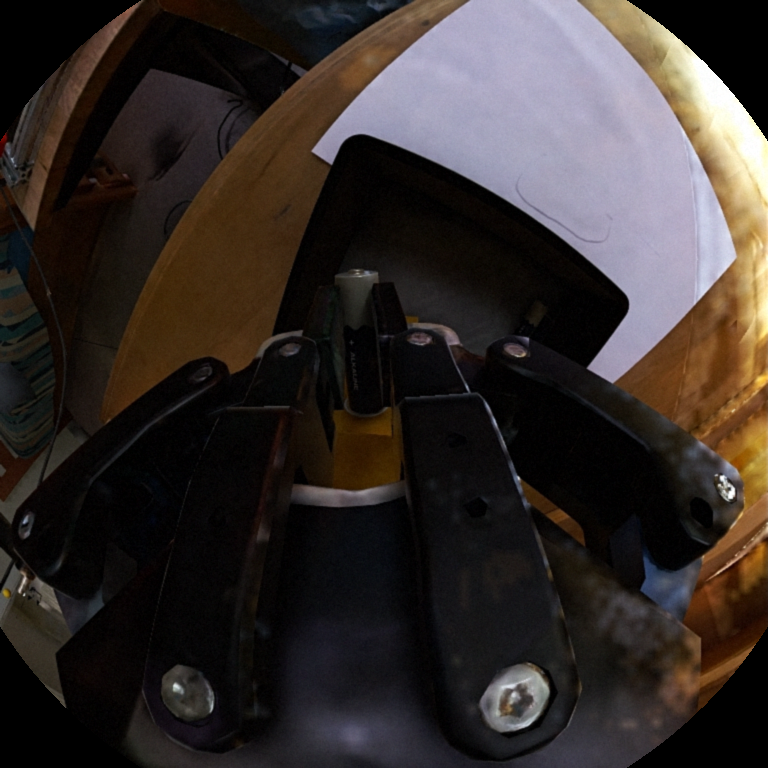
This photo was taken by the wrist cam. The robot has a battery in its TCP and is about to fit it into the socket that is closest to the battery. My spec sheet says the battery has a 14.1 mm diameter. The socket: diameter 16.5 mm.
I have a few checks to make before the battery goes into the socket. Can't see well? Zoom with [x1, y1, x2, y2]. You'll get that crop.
[240, 230, 480, 470]
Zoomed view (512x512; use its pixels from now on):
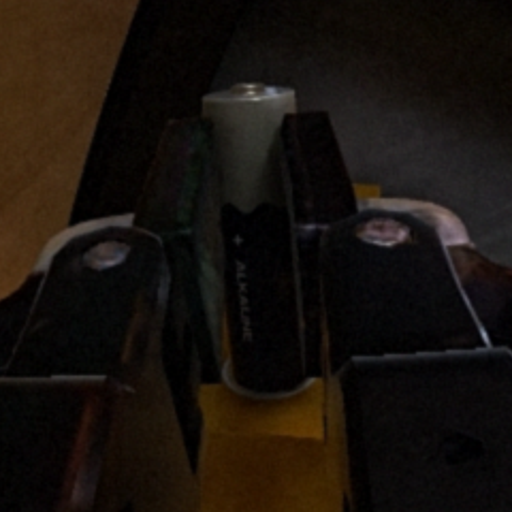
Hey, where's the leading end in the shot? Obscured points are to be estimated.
(271, 373)
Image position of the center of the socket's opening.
(270, 368)
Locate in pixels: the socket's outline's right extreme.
(314, 364)
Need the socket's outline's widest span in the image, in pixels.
88
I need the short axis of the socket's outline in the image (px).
53
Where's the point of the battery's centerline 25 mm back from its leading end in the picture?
(259, 240)
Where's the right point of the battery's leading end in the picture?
(310, 369)
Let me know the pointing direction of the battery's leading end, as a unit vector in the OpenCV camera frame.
[0.05, 0.89, 0.45]
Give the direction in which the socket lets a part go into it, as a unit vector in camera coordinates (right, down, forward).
[0.03, 0.83, 0.55]
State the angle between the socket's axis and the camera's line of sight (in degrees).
53
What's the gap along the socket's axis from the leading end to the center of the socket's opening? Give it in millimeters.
3 mm
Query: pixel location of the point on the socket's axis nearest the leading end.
(269, 357)
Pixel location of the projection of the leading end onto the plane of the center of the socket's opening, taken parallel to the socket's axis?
(272, 384)
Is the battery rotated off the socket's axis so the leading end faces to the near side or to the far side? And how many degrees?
7° to the near side
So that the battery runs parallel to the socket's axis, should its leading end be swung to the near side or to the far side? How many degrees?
7° to the far side
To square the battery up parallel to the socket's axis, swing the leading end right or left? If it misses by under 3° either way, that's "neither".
neither
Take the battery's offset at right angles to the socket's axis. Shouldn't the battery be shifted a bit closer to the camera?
No
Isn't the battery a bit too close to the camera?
Yes
